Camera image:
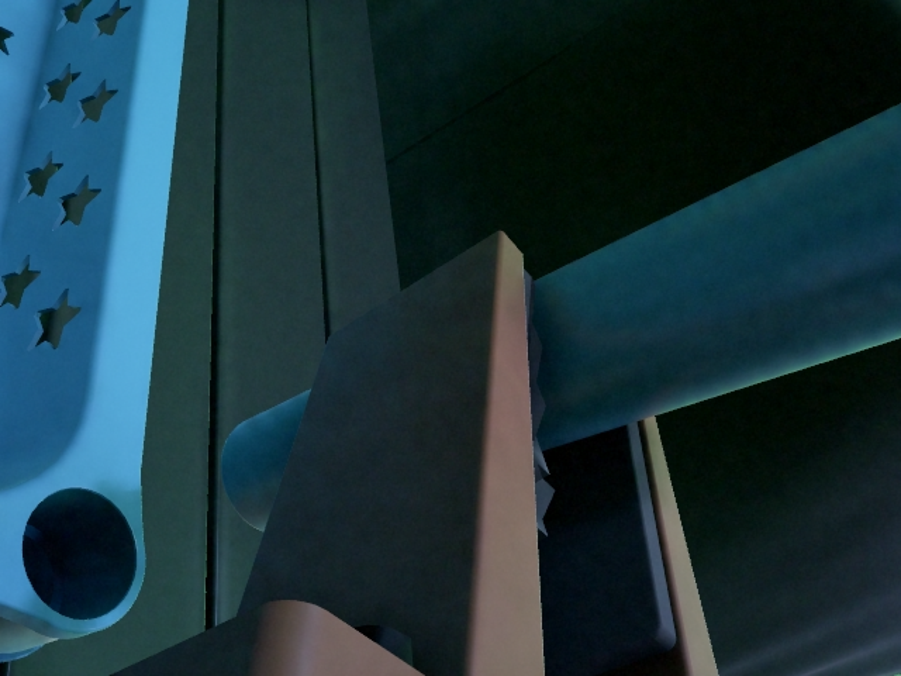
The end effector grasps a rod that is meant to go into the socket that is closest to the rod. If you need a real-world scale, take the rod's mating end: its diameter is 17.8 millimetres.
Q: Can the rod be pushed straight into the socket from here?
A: No. Tilt the rod's tail end 7° away from the viewer, pivoting on its leading end. Shift the rod 12.7 mm toward the viewer. Then guide it straight in.
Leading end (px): (264, 476)
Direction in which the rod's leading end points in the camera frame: [-0.78, 0.35, 0.52]
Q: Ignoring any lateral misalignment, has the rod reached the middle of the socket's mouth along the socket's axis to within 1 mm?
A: No
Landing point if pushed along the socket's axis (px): (145, 523)
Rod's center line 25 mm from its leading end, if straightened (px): (400, 423)
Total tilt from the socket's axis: 7°
